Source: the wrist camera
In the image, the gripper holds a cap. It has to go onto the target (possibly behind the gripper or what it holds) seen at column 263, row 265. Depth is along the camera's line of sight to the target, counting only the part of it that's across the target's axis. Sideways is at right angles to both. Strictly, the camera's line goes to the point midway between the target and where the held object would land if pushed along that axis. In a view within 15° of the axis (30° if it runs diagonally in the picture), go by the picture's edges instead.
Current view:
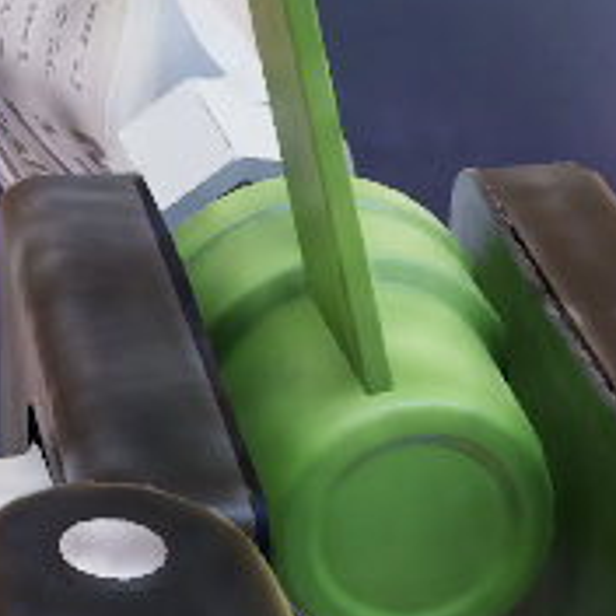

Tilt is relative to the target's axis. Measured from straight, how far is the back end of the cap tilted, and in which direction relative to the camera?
3°, away from the camera
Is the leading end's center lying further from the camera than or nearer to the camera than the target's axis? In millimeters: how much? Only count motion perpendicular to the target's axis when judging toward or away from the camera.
further, 0.4 mm
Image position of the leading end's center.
(296, 338)
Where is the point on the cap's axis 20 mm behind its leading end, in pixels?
(421, 535)
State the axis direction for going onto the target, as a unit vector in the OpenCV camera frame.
[-0.02, -0.30, 0.95]
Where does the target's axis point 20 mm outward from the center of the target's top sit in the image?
(360, 431)
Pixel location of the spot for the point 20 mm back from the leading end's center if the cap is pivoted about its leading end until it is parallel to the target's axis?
(402, 521)
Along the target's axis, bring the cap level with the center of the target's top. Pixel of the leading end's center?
(260, 275)
